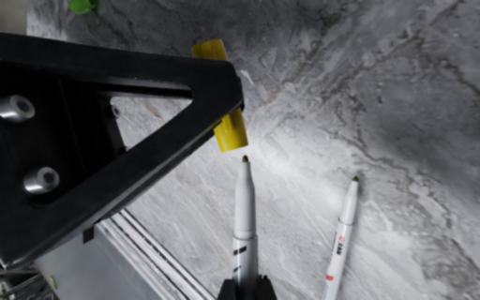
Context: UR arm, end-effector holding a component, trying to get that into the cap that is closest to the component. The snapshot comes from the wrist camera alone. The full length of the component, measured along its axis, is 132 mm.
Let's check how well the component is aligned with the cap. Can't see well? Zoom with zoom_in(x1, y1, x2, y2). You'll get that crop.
zoom_in(190, 110, 310, 230)
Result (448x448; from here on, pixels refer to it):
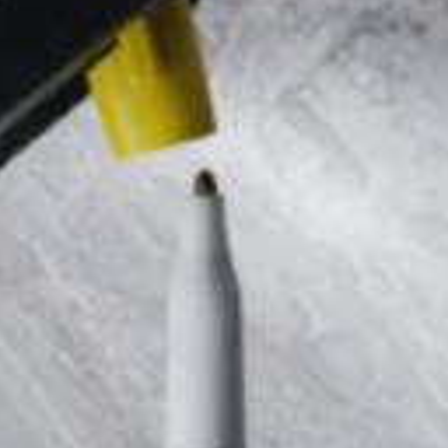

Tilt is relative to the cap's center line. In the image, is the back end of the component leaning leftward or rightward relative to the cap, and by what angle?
Leftward, 15°

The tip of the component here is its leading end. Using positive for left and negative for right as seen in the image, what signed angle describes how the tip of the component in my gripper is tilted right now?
-15°

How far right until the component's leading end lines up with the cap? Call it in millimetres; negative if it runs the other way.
-3.3

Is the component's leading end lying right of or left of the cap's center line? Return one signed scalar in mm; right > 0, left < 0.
+3.3
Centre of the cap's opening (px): [166, 146]
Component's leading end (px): [204, 169]
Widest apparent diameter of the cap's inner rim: 94 px
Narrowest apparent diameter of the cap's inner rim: 3 px
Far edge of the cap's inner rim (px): [167, 145]
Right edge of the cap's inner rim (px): [212, 134]
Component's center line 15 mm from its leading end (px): [205, 307]
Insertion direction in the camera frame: [-0.26, -0.96, -0.04]
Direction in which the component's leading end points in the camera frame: [0.00, -1.00, 0.03]
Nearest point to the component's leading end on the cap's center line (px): [176, 181]
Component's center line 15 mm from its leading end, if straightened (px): [240, 300]
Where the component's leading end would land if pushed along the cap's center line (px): [196, 136]
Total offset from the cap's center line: 6.7 mm
